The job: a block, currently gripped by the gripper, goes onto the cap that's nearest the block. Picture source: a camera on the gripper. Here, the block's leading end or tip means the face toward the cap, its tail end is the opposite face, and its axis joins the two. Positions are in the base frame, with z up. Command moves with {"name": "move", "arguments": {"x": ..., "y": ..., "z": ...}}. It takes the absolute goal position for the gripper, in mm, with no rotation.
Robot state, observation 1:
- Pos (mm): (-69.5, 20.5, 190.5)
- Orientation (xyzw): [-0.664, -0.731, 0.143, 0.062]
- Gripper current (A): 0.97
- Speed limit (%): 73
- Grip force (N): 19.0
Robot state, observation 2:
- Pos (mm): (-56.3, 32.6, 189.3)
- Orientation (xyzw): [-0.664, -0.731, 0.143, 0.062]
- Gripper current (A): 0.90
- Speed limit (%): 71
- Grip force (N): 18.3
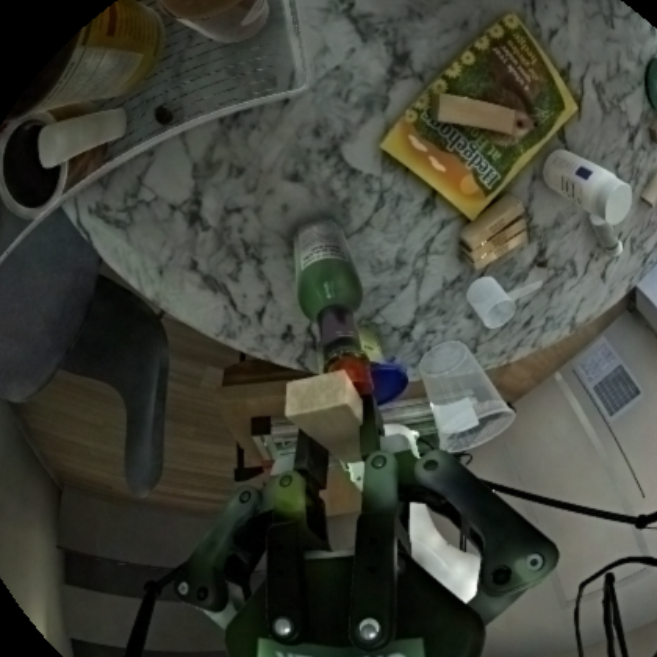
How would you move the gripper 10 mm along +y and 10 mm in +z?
{"name": "move", "arguments": {"x": -56.3, "y": 42.6, "z": 199.3}}
